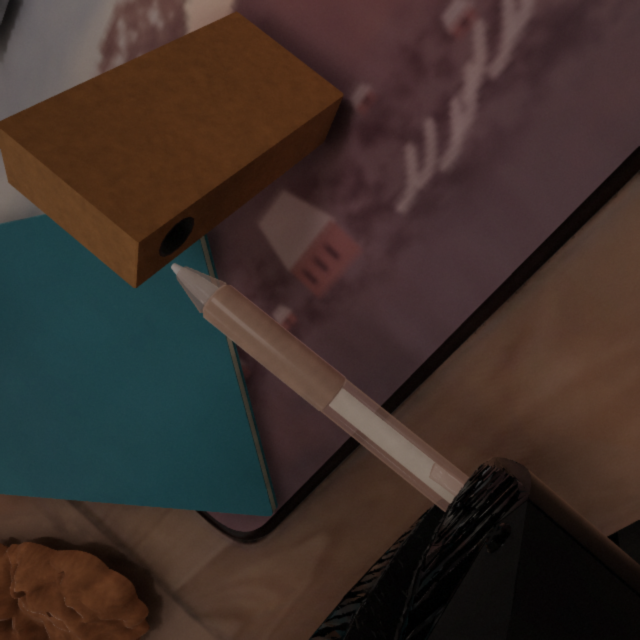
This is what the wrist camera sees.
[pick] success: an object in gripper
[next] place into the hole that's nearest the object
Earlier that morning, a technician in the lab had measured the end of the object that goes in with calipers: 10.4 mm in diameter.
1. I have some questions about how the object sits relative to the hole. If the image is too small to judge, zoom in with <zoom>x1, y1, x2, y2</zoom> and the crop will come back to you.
<zoom>50, 140, 280, 370</zoom>
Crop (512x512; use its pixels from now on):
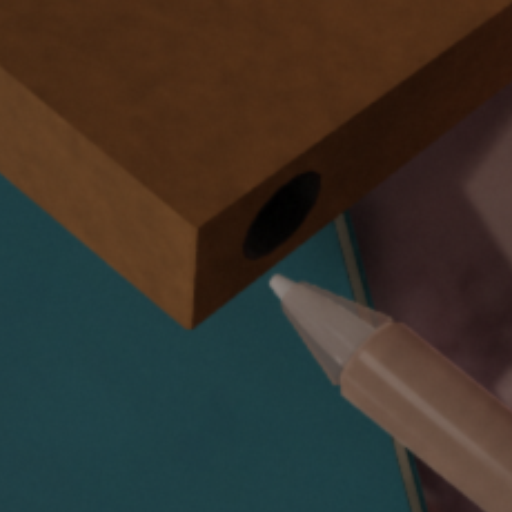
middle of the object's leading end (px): [273, 279]
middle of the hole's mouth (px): [282, 216]
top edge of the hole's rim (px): [314, 178]
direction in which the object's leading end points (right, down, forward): [-0.78, -0.62, 0.07]
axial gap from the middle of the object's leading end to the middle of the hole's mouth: 7 mm
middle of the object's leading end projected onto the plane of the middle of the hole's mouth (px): [228, 241]
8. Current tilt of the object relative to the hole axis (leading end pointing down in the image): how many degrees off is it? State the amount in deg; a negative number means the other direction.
1
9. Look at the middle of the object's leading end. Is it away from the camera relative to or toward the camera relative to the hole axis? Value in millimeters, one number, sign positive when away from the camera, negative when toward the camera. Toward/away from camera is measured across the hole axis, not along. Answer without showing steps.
-7
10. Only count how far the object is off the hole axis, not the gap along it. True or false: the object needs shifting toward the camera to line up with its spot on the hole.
False
